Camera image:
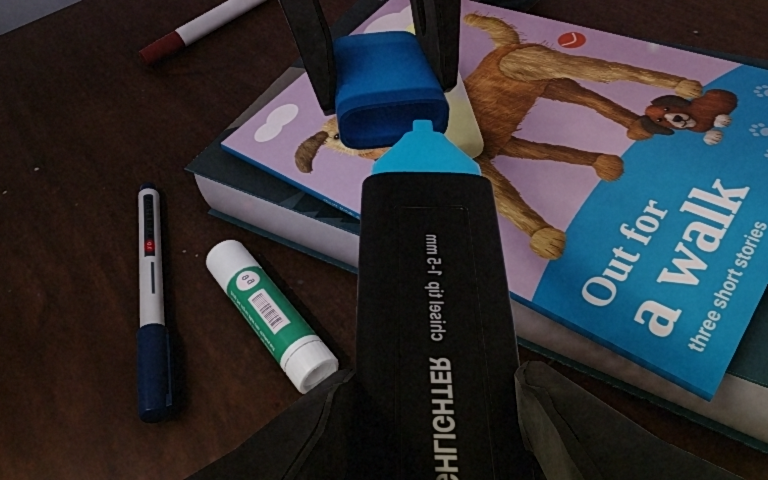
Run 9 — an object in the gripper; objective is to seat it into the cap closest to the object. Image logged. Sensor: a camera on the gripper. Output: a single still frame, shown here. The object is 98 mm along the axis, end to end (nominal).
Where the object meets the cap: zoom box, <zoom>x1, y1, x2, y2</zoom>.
<zoom>270, 0, 570, 300</zoom>
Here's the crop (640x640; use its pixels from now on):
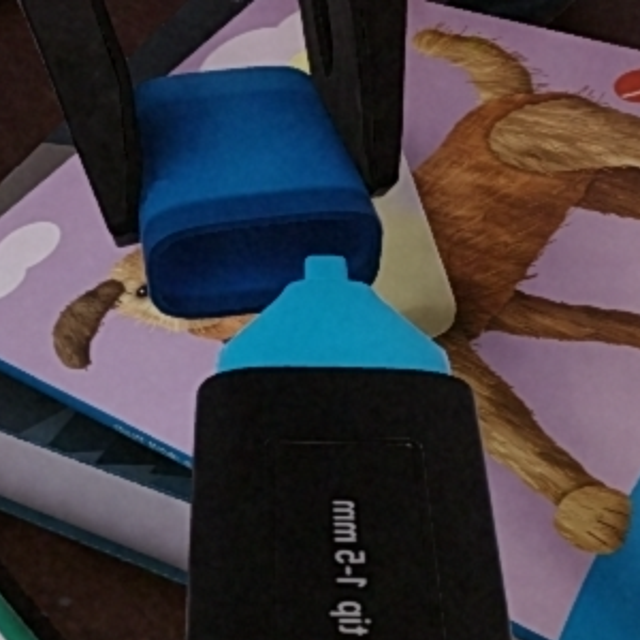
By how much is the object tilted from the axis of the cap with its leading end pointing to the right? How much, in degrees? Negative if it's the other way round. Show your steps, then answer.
Leading end at [324, 260]
30 mm back along its center line: [335, 452]
If it were straight, that would be at [392, 454]
The difference has a component of 53.7 px to the left
At about 10.48 px/mm, that's 53.7 / 10.48 = 5.1 mm
Its rear end leans asin(5.1 / 30) = 10° that way, so its leading end points to the right
Answer: +10
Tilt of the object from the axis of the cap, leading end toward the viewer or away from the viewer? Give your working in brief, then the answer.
If it were straight, the object would be seen about 41° from end-on
It's seen about 37° from end-on
Its rear end leans 41 - 37 = 4° toward the viewer, so its leading end points away from the viewer
Answer: away
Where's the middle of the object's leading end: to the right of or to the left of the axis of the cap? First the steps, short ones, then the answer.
Leading end at [324, 260], cap at [266, 266]
Gap along the axis ≈ 1.2 mm
Pushed straight in, it lands at [322, 253]
Its miss has a component of 57.5 px to the right
Scale that way ≈ 8.94 px/mm
Offset = 57.5 / 8.94 = 6.4 mm
Answer: right
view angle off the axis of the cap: 40 deg
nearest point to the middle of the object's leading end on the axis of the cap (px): [268, 273]
